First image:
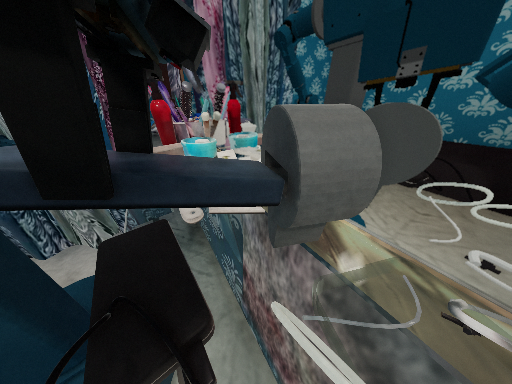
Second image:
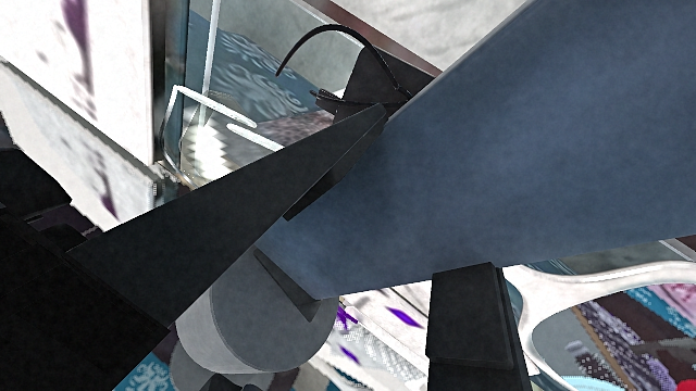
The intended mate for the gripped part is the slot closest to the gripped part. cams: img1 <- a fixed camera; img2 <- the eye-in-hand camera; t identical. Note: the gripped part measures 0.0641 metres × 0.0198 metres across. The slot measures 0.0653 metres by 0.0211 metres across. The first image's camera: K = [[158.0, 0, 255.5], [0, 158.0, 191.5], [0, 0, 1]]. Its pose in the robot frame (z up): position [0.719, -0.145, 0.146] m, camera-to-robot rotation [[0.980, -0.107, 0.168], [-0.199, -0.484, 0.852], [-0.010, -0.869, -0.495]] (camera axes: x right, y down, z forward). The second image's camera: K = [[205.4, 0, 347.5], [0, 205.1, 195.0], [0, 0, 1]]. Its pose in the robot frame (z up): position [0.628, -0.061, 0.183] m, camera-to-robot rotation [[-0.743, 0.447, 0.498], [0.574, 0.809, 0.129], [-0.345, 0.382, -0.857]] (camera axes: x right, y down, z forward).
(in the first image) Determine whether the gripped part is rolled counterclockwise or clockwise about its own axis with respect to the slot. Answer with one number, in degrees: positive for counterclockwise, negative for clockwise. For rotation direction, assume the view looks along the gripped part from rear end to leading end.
7
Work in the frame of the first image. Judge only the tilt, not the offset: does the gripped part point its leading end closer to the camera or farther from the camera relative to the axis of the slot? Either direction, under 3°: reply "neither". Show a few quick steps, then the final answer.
If it were straight, the gripped part would be seen about 75° from end-on
It's seen about 69° from end-on
Its rear end leans 75 - 69 = 6° closer to the camera, so its leading end points farther from the camera
=> farther
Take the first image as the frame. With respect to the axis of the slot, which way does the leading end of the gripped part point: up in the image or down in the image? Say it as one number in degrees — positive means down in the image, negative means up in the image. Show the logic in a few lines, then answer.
Leading end at [269, 179]
50 mm back along its center line: [208, 177]
If it were straight, that would be at [208, 185]
The difference has a component of 8.2 px up in the image
At about 1.29 px/mm, that's 8.2 / 1.29 = 6.4 mm
Its rear end leans asin(6.4 / 50) = 7° that way, so its leading end points down in the image
=> 7
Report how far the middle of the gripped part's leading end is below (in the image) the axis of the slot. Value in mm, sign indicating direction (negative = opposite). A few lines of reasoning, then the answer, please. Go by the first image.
Leading end at [269, 179], slot at [274, 170]
Gap along the axis ≈ 7.5 mm
Pushed straight in, it lands at [277, 179]
Its miss has a component of 8.9 px down in the image
Scale that way ≈ 1.14 px/mm
Offset = 8.9 / 1.14 = 7.8 mm
=> 7.8
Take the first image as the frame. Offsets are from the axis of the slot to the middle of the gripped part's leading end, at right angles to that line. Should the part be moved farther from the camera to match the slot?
Yes
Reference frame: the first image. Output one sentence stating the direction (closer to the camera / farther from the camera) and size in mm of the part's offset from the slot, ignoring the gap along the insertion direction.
The part is 8.0 mm closer to the camera.
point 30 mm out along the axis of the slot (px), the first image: [241, 173]
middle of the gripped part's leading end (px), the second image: [291, 260]
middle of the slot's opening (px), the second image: [290, 278]
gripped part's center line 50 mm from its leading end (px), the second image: [332, 241]
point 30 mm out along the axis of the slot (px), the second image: [318, 267]
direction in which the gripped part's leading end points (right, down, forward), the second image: [-0.65, 0.42, 0.64]
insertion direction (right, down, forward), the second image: [-0.74, 0.45, 0.50]
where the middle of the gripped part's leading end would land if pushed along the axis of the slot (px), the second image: [285, 263]
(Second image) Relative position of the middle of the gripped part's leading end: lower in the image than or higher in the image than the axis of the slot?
higher
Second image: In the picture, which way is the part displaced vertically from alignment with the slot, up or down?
Up
